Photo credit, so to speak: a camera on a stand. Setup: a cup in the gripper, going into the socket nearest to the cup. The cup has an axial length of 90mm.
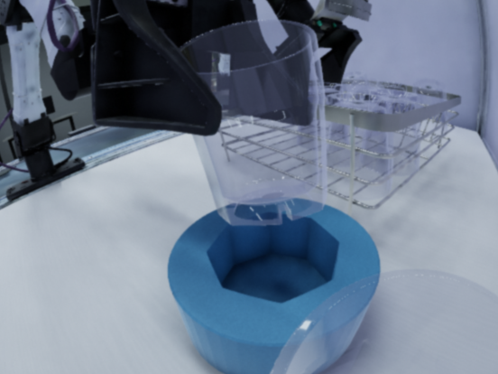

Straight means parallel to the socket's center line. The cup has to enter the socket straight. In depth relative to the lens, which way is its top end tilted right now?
Away from the lens
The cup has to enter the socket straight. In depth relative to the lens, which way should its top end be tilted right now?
Toward the lens
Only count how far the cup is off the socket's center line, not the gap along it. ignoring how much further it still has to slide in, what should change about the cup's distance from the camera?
make it closer
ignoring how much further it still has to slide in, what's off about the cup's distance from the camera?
it's too far
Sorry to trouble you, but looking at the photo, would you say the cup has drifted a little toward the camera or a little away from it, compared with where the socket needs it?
away
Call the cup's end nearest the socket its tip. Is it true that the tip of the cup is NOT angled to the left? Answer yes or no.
yes
